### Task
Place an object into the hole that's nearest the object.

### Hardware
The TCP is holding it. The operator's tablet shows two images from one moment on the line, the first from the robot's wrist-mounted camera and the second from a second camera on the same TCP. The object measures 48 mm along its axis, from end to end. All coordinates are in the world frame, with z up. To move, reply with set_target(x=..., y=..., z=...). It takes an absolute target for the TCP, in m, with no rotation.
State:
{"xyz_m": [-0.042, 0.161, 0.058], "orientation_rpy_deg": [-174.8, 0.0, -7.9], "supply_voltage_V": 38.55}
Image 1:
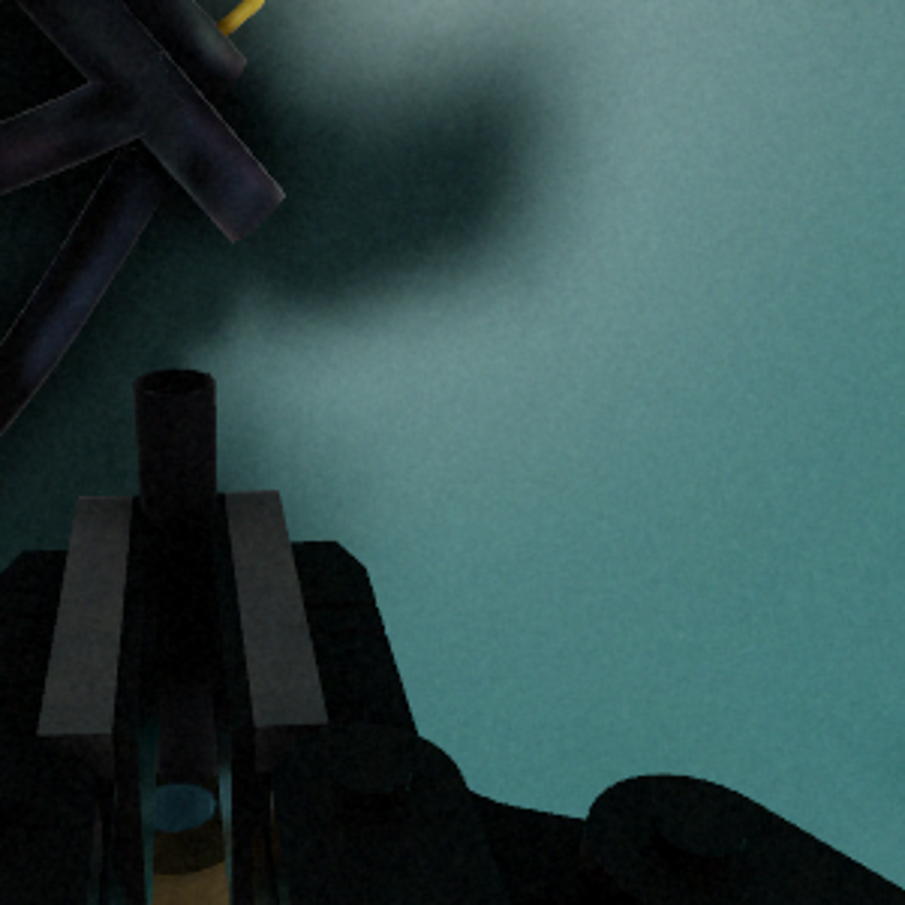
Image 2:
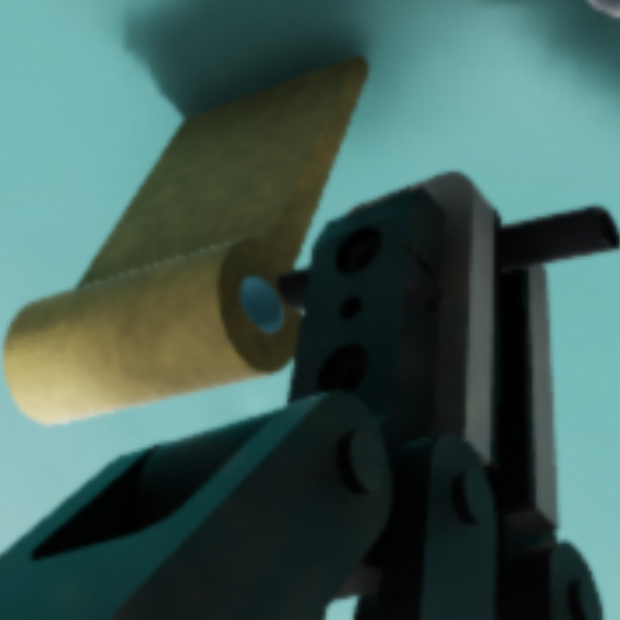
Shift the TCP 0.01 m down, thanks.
set_target(x=-0.042, y=0.161, z=0.048)
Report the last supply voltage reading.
38.55 V
